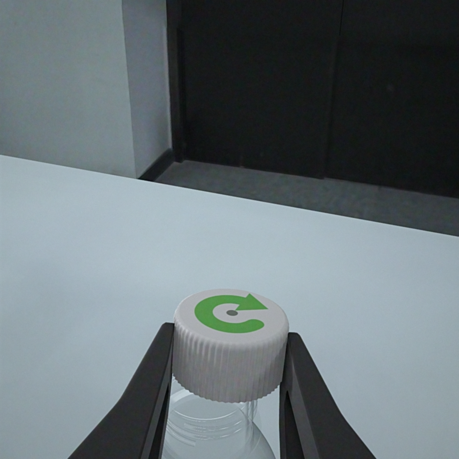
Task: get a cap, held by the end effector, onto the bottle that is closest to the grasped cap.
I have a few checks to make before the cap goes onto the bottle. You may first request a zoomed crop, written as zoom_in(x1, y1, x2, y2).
zoom_in(100, 229, 330, 459)
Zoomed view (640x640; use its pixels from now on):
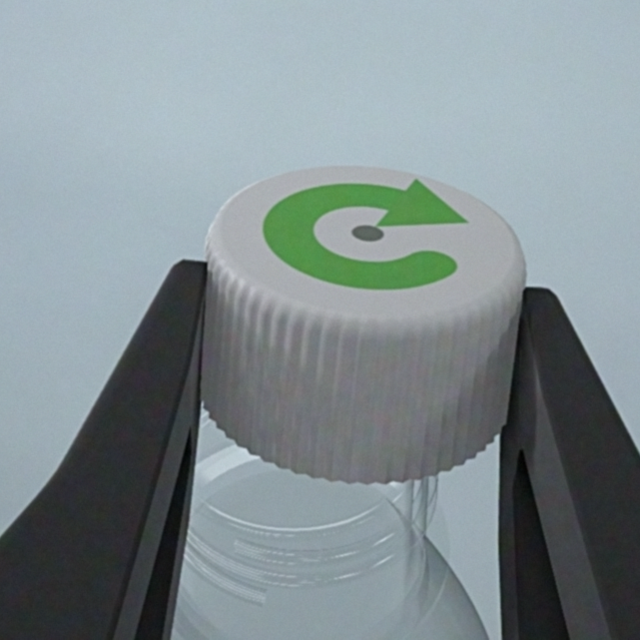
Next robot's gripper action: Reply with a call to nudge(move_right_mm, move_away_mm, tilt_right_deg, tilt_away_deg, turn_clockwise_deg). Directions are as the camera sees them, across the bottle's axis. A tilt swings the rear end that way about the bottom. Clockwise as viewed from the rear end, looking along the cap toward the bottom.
nudge(-5.9, -1.6, -4, -9, 0)
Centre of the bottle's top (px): [295, 429]
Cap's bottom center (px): [353, 381]
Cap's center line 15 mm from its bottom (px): [366, 251]
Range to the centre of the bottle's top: 15.9 cm
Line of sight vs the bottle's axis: 44°
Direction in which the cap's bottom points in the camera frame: [-0.08, 0.93, 0.35]
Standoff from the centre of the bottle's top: 4.9 mm
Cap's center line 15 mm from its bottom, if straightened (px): [355, 265]
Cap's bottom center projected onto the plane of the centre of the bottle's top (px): [353, 417]
